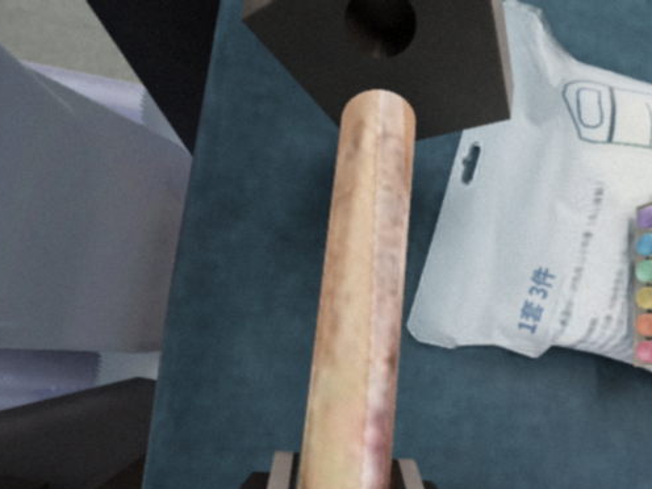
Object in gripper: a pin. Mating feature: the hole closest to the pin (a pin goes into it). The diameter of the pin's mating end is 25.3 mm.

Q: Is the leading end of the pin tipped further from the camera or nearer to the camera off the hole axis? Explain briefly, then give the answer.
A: If it were straight, the pin would be seen about 54° from end-on
It's seen about 48° from end-on
Its rear end leans 54 - 48 = 6° nearer to the camera, so its leading end points further from the camera
Answer: further

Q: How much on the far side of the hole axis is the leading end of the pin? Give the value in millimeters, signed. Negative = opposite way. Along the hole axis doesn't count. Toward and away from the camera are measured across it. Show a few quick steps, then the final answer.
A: Leading end at [378, 117], hole at [379, 26]
Gap along the axis ≈ 40.5 mm
Pushed straight in, it lands at [392, 9]
Its miss has a component of 18.1 px nearer to the camera
Scale that way ≈ 2.75 px/mm
Offset = 18.1 / 2.75 = 6.6 mm
Answer: -6.6

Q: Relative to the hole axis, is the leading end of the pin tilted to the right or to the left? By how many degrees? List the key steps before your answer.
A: Leading end at [378, 117]
50 mm back along its center line: [365, 254]
If it were straight, that would be at [360, 258]
The difference has a component of 3.9 px to the right
At about 3.07 px/mm, that's 3.9 / 3.07 = 1.3 mm
Its rear end leans asin(1.3 / 50) = 1° that way, so its leading end points to the left
Answer: left, 1°
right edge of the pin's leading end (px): [413, 122]
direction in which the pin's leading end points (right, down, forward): [0.09, -0.98, 0.17]
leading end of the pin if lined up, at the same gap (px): [366, 128]
